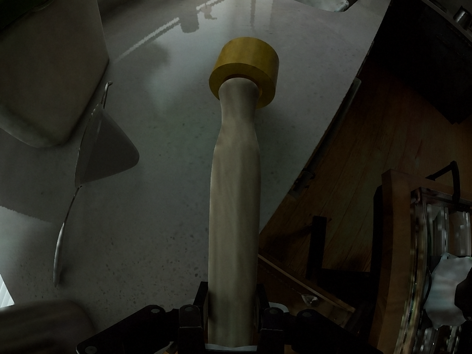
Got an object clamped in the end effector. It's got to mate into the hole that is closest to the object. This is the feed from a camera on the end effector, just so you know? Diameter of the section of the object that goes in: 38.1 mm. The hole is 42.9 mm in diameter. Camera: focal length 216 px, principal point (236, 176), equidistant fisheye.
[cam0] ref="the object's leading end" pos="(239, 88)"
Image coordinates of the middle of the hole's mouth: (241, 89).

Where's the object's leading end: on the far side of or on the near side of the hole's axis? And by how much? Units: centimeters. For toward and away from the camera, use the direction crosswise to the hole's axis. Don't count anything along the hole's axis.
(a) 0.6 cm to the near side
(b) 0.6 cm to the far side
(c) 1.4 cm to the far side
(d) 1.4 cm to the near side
d
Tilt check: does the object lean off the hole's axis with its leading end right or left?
left
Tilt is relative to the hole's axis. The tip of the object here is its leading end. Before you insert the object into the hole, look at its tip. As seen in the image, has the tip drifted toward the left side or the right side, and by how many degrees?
The left side, 10 degrees
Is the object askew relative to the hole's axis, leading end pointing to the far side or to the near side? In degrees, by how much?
3 deg to the near side
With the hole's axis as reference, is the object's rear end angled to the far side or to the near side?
far side
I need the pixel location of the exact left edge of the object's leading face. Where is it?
(221, 86)
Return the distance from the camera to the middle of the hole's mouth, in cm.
22.8 cm
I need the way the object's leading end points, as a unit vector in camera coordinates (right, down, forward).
[0.03, -0.96, 0.28]
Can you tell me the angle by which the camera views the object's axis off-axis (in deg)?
50
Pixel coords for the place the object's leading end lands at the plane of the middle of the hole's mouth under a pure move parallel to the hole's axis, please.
(241, 79)
